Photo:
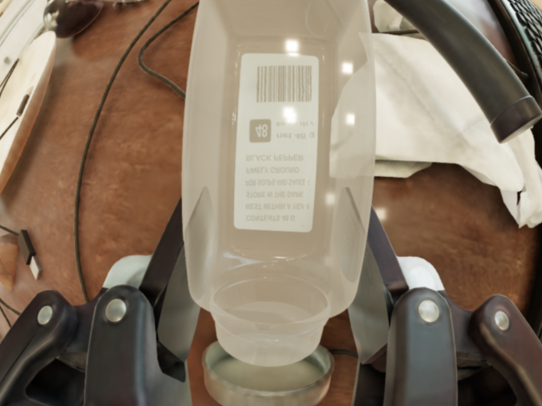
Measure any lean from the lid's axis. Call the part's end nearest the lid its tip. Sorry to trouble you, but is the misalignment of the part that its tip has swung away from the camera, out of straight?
Yes
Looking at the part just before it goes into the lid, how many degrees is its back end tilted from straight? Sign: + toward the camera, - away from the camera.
+18°
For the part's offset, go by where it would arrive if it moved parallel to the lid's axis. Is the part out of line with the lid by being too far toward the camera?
No
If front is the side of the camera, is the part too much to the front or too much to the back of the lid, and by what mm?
Too much to the back, 3.1 mm.
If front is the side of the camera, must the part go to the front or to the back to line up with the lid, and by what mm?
To the front, 3.1 mm.
